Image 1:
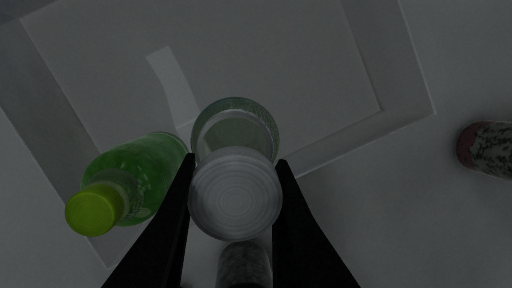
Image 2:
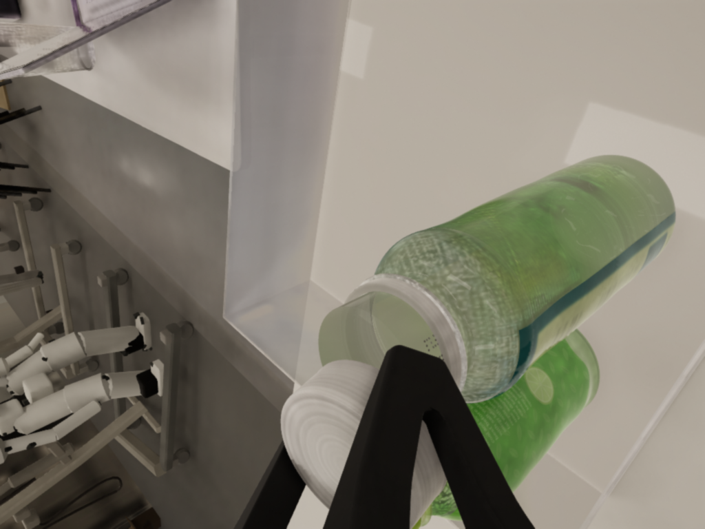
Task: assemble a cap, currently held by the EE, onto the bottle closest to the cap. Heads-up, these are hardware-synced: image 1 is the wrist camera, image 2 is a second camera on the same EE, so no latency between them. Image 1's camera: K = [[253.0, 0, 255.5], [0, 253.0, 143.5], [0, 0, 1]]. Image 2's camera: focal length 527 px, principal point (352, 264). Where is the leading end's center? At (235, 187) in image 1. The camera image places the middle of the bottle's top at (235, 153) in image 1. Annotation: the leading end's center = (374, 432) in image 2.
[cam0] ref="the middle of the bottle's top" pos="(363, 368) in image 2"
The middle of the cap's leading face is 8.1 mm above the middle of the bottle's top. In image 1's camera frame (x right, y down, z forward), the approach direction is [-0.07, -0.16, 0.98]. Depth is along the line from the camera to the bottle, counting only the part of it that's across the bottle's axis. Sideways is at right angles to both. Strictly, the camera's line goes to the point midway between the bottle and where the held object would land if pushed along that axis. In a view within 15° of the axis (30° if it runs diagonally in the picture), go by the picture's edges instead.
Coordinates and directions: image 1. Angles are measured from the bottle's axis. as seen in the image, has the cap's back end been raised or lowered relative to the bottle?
it's been lowered.
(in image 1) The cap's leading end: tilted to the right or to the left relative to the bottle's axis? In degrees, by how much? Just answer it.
left, 0.9°
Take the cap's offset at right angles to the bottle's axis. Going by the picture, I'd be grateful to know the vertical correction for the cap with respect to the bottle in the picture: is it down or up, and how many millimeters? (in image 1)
Up, 14 mm
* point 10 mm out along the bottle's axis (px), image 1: (235, 158)
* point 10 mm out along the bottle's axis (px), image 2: (336, 385)
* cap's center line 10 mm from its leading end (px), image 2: (349, 458)
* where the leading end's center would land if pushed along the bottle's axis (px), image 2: (395, 416)
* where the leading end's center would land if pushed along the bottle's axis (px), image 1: (235, 182)
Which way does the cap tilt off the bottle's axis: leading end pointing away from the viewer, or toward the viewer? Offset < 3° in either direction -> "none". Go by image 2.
none
